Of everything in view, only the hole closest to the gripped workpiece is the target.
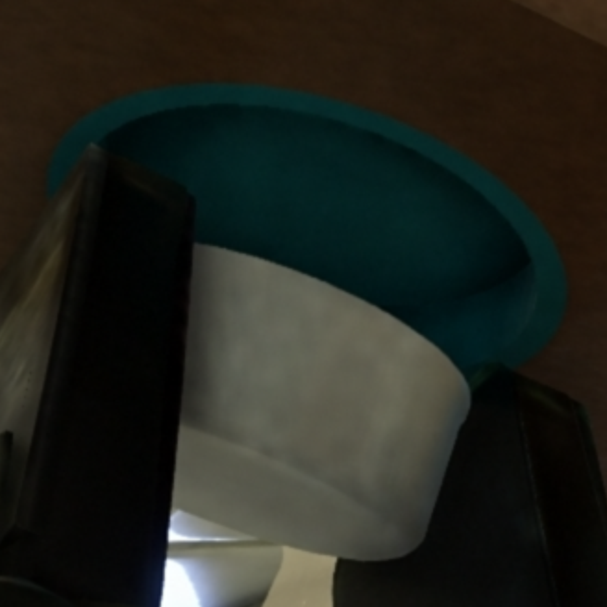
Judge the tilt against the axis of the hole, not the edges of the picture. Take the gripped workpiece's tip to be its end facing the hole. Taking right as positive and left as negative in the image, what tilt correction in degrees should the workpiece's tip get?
-4.1°

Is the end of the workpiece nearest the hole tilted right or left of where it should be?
right

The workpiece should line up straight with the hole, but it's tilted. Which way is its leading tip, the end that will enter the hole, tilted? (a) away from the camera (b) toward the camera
b

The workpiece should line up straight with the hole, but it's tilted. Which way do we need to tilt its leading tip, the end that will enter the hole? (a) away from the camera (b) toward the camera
a

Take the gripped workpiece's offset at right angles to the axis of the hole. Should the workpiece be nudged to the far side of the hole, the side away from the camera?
No
